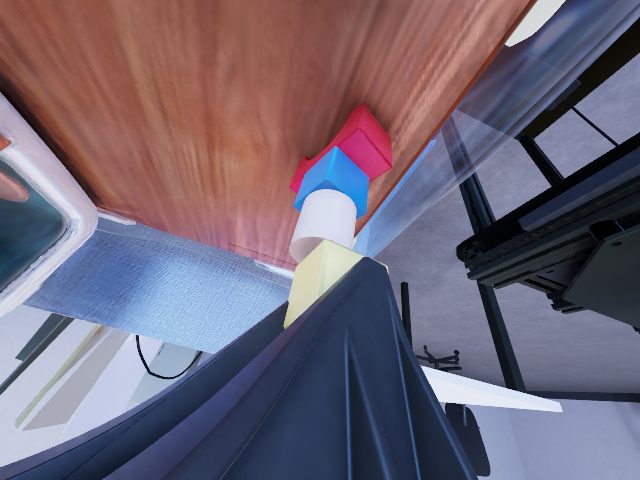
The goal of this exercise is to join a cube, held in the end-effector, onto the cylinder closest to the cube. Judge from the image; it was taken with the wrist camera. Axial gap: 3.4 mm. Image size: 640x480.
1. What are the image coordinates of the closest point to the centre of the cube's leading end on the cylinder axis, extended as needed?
(318, 262)

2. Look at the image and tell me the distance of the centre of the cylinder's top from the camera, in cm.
9.8 cm

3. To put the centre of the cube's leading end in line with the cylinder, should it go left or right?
Left

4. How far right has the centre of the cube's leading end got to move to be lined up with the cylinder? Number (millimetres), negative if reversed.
-9.4

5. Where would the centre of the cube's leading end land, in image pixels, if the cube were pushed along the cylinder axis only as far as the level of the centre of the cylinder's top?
(340, 259)

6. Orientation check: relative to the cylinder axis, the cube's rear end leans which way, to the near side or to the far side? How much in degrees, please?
0°

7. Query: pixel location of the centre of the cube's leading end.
(339, 266)

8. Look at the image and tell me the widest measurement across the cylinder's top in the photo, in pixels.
64 px

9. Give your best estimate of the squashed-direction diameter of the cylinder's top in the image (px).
34 px

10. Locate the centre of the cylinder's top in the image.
(319, 256)

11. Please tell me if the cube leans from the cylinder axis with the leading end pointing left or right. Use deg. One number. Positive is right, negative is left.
-3

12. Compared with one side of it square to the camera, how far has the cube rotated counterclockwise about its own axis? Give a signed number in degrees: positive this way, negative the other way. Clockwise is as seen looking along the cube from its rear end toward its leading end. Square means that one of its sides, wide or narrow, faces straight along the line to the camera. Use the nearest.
-30

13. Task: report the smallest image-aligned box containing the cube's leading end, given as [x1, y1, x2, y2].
[294, 236, 389, 287]
